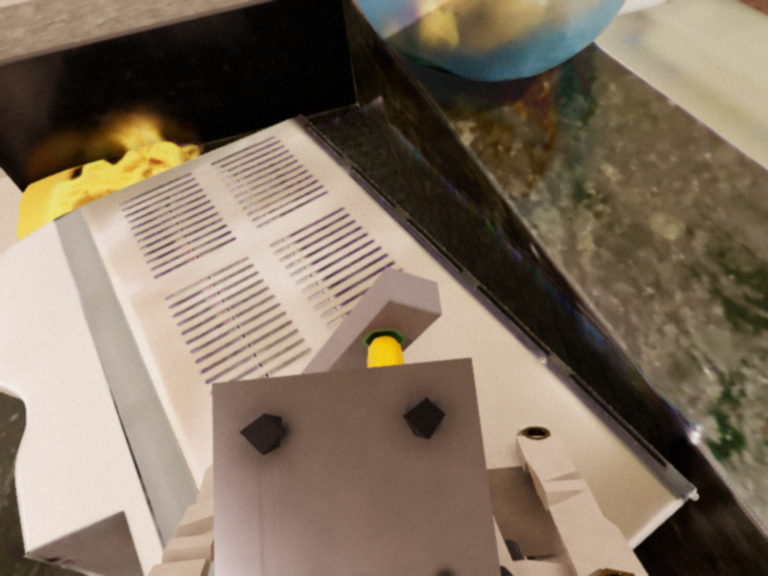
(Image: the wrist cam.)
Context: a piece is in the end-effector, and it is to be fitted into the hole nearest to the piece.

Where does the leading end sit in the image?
(384, 341)

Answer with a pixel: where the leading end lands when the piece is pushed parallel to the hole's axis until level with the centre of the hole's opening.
(383, 335)

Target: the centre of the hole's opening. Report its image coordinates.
(384, 340)

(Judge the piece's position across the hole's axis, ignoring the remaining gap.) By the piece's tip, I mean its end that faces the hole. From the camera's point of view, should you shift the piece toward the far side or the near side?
The far side

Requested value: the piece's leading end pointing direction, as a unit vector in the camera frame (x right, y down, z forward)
[-0.06, -0.81, 0.58]

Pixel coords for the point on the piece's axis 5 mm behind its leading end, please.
(384, 352)

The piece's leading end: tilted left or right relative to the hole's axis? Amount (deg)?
0°

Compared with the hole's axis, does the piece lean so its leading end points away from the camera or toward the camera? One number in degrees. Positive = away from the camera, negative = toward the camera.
-2

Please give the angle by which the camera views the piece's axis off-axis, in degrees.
61
